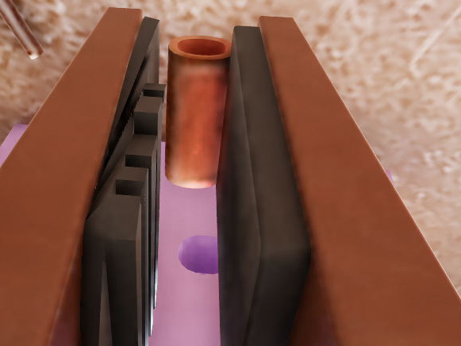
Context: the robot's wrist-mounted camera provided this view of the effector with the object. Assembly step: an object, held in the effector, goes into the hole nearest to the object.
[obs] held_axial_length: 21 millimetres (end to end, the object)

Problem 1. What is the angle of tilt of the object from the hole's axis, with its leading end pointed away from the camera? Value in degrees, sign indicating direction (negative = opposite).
-5
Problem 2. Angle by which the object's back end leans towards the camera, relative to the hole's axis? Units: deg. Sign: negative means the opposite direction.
-5
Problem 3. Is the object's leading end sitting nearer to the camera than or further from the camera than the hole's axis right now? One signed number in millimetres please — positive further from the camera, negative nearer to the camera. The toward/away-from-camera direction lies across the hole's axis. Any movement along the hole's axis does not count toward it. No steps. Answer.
-5.0
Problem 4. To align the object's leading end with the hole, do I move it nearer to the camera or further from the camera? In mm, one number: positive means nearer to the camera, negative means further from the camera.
-5.0
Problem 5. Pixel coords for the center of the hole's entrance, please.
[205, 254]
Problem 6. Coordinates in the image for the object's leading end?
[192, 172]
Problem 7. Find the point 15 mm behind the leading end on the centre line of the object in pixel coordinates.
[199, 85]
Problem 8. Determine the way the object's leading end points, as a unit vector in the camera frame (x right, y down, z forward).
[-0.03, 0.83, 0.55]
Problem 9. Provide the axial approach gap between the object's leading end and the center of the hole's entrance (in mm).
25.7
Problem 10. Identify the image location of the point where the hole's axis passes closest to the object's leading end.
[217, 153]
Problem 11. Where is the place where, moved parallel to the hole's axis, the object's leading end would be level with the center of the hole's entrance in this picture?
[184, 274]
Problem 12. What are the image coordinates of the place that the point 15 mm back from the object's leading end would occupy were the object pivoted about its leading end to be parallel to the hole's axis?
[199, 90]
